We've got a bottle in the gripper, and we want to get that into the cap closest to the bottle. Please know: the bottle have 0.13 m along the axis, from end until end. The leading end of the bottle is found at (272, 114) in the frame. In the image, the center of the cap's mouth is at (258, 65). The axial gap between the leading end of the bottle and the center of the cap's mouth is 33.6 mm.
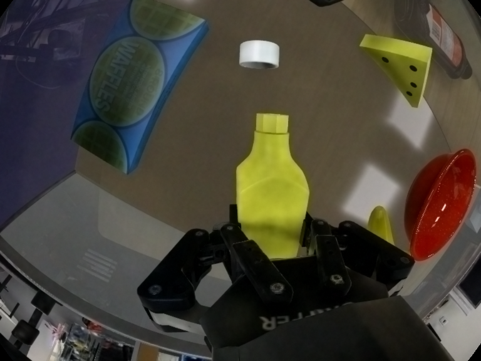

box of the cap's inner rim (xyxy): [241, 61, 276, 68]
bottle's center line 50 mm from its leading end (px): (268, 183)
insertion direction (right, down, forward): [0.03, -0.93, -0.37]
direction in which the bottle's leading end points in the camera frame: [0.02, -0.93, -0.37]
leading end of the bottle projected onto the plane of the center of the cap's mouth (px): (275, 65)
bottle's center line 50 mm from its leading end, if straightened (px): (267, 183)

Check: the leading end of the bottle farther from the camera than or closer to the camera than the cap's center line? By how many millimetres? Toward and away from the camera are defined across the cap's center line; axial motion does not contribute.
Hard to tell from this view: probably between 12.0 mm closer and 3.0 mm farther. A closer look or another angle would help.

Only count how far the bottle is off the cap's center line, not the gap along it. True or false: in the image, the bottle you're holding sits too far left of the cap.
False

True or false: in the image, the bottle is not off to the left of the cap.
True

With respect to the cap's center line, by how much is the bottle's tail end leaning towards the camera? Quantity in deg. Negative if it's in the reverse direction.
0
